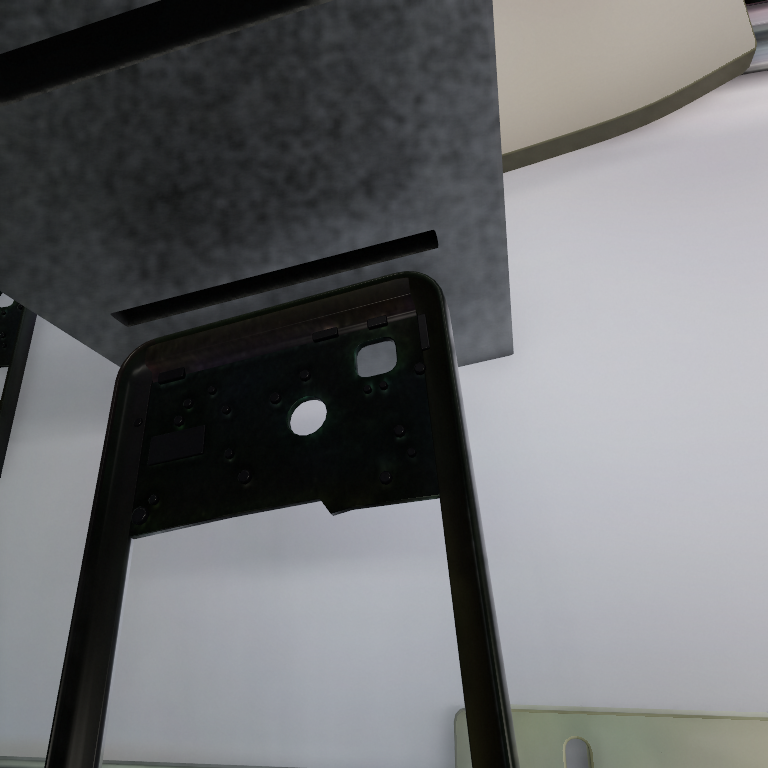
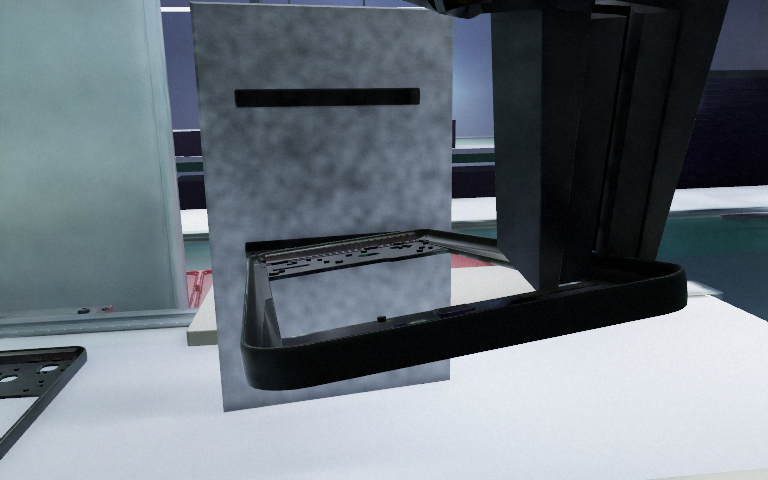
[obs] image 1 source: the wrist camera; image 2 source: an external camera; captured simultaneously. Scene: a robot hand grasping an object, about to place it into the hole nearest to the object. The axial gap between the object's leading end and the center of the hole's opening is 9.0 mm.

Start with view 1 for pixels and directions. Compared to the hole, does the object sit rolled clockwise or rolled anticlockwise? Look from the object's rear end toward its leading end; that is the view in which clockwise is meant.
Anticlockwise
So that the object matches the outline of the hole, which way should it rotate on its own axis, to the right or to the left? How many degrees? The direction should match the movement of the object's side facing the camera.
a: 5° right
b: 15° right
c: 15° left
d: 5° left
a
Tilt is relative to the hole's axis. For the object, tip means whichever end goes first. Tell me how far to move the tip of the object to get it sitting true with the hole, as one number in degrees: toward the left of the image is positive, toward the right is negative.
5°
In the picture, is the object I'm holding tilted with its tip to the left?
No
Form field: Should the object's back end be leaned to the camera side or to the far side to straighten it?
The back end should be leaned 7° to the far side.
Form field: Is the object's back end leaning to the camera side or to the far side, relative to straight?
The back end leans 7° to the camera side.
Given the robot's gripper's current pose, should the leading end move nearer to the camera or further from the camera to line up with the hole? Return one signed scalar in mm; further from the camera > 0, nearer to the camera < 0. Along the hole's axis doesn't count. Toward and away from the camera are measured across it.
0.1
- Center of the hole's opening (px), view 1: (271, 281)
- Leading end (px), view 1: (274, 313)
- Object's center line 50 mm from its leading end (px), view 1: (269, 521)
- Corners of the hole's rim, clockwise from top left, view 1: (109, 313), (435, 229), (439, 247), (127, 327)
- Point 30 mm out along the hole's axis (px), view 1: (281, 396)
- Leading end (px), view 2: (340, 247)
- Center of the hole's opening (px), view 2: (336, 243)
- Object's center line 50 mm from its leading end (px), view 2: (360, 258)
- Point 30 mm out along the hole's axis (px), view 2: (350, 259)
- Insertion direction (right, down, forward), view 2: [-0.27, -0.20, 0.94]
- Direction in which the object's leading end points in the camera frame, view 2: [-0.22, -0.06, 0.97]
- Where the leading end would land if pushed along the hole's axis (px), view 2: (336, 243)
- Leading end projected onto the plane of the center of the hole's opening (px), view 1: (271, 281)
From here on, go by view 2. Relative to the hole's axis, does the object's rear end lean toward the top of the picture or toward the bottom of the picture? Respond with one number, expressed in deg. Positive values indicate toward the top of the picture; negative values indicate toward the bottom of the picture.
8
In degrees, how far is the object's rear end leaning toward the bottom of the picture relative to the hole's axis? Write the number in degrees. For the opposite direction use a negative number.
-8
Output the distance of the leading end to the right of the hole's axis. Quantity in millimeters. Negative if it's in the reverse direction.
0.1
